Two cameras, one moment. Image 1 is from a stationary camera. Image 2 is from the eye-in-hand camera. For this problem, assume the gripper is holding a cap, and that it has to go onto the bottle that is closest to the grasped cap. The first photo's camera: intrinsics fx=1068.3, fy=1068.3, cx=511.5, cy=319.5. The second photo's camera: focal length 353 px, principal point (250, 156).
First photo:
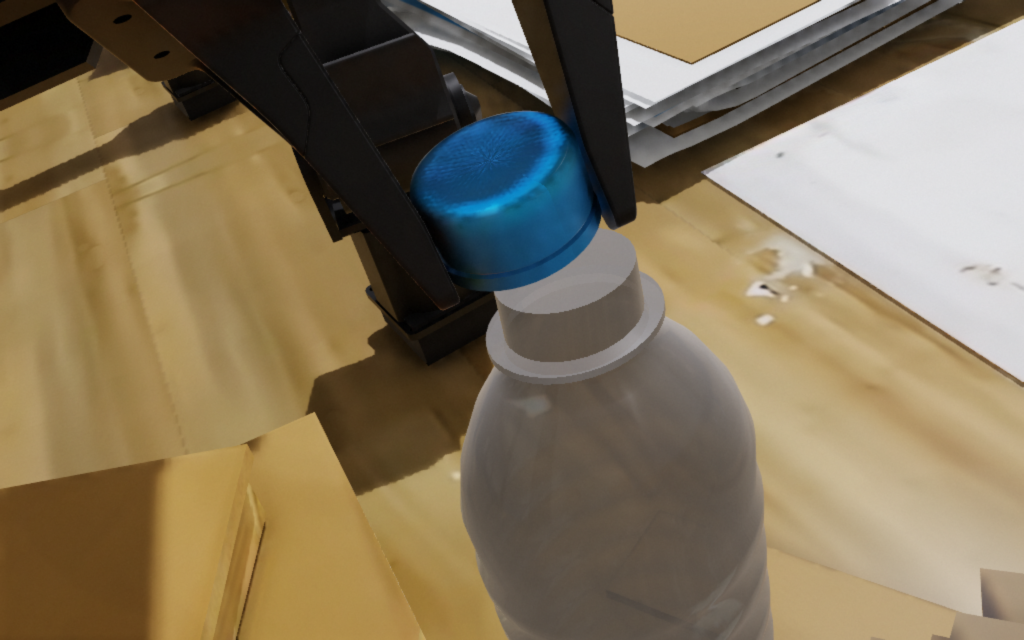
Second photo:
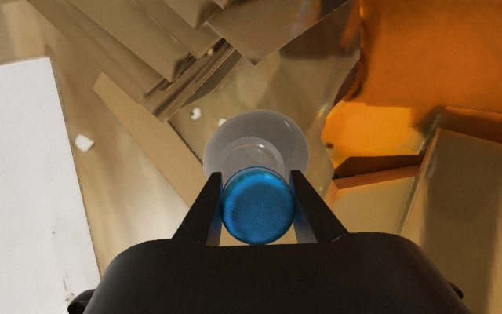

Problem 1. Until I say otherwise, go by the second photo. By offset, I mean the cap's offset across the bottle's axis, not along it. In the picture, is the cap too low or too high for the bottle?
It's too low in the picture.
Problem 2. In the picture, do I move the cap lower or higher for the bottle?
Move it higher in the picture.
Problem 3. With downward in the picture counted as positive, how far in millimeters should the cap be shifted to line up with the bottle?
-11.1 mm
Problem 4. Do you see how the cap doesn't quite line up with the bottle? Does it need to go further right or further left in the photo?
It needs to go further left.
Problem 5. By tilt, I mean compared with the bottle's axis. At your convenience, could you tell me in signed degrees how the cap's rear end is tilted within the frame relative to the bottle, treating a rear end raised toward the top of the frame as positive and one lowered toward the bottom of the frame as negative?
+6°
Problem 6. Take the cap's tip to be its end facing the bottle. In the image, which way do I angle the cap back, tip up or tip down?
Tip up
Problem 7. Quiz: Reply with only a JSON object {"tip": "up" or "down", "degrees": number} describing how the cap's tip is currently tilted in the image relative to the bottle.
{"tip": "down", "degrees": 6}
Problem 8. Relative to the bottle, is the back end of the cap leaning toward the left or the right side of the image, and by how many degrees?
Toward the right side, 5 degrees
